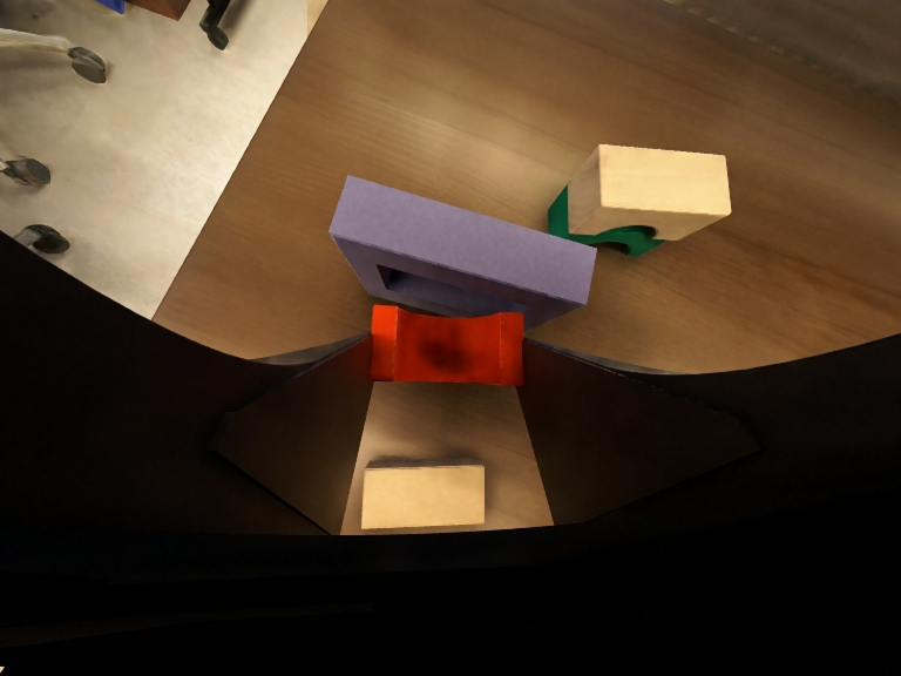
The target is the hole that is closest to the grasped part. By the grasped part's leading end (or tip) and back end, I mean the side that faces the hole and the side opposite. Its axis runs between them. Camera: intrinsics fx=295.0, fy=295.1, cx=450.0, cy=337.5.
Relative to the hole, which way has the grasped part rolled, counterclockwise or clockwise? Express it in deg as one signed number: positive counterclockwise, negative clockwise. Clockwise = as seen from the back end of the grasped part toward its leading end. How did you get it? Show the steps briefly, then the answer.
Across its leading end, its midline runs from x=378, y=311 to x=513, y=318
Matched to the hole, that would run from x=378, y=311 to x=513, y=318
So it's rolled about 0°
=> 0
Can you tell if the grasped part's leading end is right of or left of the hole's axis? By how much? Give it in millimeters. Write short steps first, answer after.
Leading end at x=447, y=315, hole at x=451, y=297
Gap along the axis ≈ 8.9 mm
Pushed straight in, it lands at x=452, y=296
Its miss has a component of 0.6 px right
Scale that way ≈ 2.23 px/mm
Offset = 0.6 / 2.23 = 0.3 mm
=> Right, 0.3 mm
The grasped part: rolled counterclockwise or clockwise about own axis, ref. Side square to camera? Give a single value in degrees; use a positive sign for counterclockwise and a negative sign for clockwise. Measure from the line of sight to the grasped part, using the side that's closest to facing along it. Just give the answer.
-5
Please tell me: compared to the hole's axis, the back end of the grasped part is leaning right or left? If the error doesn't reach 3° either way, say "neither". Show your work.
Leading end at x=447, y=315
20 mm back along its center line: x=445, y=360
If it were straight, that would be at x=435, y=359
The difference has a component of 9.8 px right
At about 2.32 px/mm, that's 9.8 / 2.32 = 4.2 mm
Its back end leans asin(4.2 / 20) = 12° that way, so its leading end points left
=> Right
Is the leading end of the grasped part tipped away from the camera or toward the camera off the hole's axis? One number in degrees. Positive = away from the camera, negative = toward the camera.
-1
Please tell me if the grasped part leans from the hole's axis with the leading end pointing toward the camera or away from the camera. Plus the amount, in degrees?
Toward, 1°
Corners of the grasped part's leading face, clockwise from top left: x=373, y=303, x=524, y=312, x=504, y=324, x=382, y=317
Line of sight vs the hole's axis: 74°
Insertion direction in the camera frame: [0.25, -0.96, 0.15]
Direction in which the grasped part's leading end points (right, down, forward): [0.04, -0.99, 0.12]
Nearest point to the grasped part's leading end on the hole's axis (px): x=446, y=315
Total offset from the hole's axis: 2.3 mm
